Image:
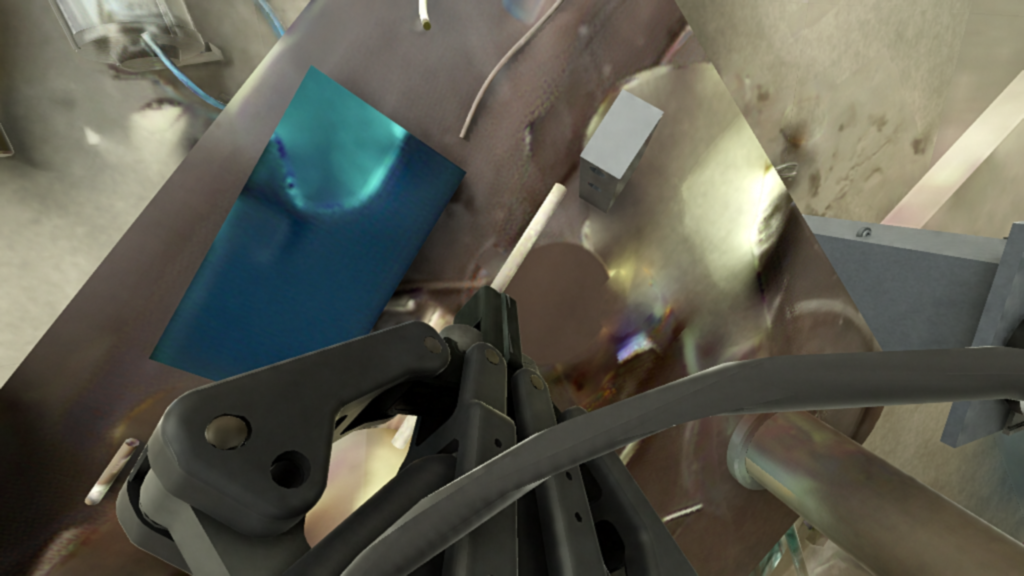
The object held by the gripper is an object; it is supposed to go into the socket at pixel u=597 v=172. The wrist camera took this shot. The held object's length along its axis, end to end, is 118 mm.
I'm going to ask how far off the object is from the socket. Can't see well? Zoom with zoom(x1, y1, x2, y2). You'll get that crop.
zoom(470, 120, 620, 270)
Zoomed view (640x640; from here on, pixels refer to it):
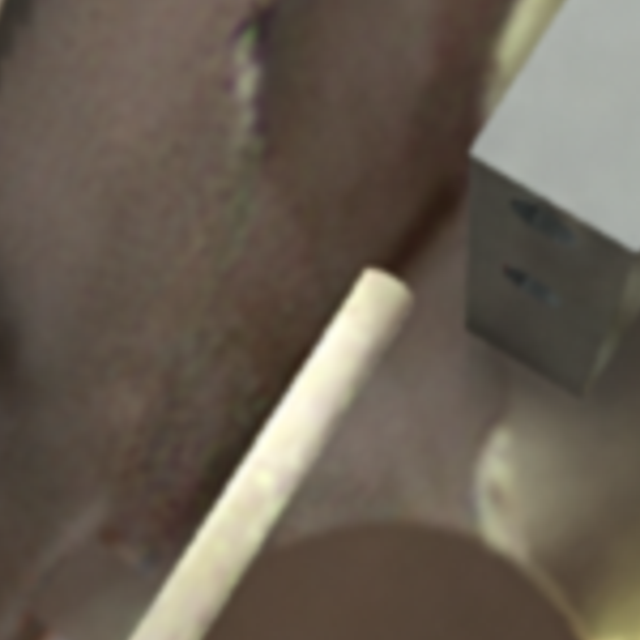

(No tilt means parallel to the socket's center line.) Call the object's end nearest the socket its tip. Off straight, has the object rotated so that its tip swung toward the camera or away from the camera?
Away from the camera

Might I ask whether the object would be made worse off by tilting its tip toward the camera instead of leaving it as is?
No

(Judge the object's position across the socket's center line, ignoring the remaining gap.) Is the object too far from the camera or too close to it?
Too close to the camera, by 5 mm.

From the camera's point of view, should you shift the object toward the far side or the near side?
The far side

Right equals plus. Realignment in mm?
9 mm

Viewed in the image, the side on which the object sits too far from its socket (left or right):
Left

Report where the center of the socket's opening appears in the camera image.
[543, 222]

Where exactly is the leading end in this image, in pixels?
[390, 287]

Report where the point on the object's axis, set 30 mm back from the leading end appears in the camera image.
[219, 556]

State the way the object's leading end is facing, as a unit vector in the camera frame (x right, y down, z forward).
[0.53, -0.84, 0.07]

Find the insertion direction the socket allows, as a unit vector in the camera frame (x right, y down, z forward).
[0.54, -0.84, -0.08]

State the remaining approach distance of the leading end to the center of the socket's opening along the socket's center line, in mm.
14 mm

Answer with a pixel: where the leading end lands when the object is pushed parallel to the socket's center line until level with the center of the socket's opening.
[473, 157]
